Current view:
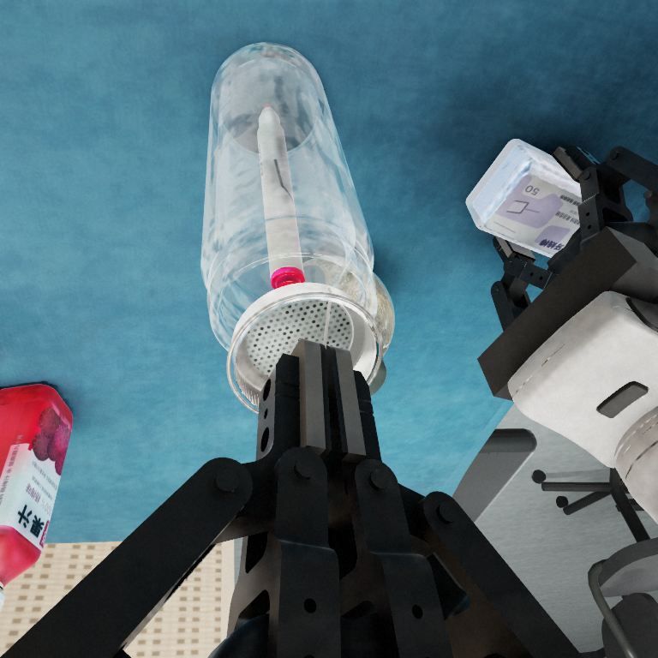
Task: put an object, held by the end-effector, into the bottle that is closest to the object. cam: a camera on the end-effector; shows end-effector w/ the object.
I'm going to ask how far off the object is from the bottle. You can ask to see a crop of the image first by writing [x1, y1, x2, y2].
[200, 190, 480, 470]
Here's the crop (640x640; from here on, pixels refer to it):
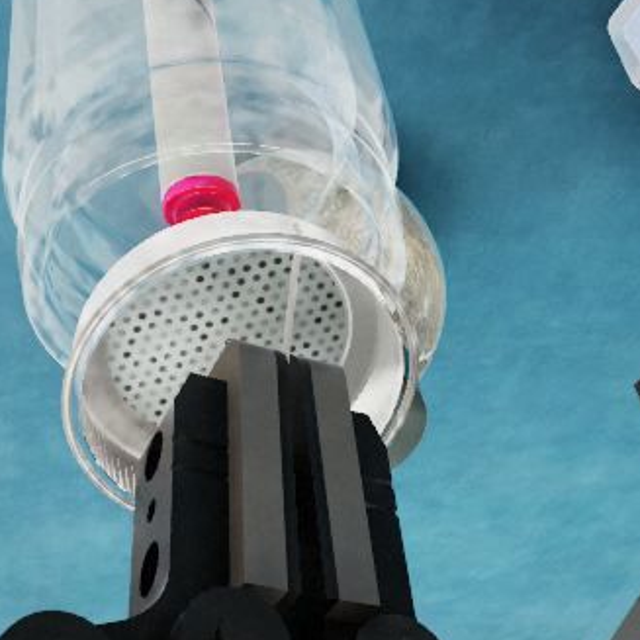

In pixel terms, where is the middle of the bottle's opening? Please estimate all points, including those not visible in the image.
[218, 292]

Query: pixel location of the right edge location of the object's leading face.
[369, 313]

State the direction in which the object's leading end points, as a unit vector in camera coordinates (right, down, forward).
[-0.23, -0.54, 0.81]

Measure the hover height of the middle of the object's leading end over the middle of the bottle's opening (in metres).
0.010 m

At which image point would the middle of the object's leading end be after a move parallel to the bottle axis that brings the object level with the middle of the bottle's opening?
[222, 294]

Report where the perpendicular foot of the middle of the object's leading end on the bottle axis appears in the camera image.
[224, 338]

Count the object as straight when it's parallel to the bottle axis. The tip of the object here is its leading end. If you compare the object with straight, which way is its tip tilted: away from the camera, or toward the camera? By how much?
Away from the camera, 12 degrees

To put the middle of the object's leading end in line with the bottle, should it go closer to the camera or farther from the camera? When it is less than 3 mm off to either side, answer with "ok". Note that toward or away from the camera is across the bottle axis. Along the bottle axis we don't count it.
ok

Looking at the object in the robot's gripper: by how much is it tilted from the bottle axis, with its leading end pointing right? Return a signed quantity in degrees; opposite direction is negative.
-7

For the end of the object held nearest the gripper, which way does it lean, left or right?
right
